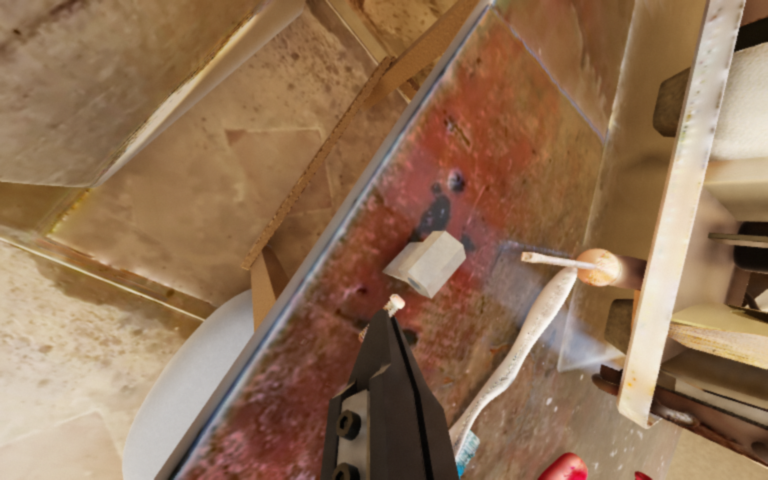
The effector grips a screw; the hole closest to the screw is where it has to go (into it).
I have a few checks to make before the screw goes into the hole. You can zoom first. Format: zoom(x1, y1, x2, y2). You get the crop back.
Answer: zoom(320, 240, 440, 360)
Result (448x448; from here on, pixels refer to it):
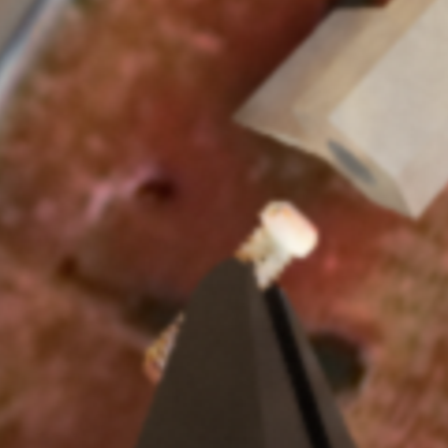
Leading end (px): (300, 215)
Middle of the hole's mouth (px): (351, 162)
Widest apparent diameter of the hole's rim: 67 px
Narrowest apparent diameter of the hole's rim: 15 px
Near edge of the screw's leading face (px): (297, 218)
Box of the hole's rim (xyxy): [326, 139, 377, 186]
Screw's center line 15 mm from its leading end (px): (208, 318)
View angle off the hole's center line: 77°
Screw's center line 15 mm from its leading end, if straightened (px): (204, 322)
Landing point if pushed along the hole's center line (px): (345, 164)
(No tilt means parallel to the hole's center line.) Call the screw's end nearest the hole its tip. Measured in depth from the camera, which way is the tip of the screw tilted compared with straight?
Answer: Toward the camera
